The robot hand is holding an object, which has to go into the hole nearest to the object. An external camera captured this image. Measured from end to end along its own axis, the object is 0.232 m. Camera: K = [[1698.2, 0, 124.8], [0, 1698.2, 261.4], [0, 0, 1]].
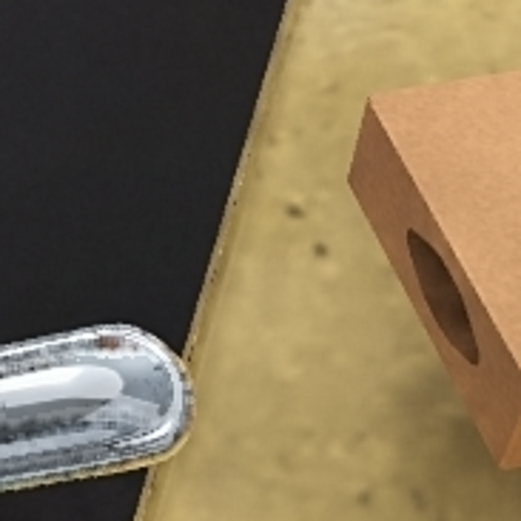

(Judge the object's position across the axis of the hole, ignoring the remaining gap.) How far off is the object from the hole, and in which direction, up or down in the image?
4.3 mm down

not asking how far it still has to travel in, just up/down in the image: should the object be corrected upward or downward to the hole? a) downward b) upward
b

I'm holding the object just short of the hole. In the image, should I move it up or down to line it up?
up

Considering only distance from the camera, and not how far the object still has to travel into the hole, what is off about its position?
It is too far from the camera

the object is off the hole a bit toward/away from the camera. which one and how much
away, 5.4 mm

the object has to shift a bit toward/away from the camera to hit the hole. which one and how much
toward, 5.4 mm
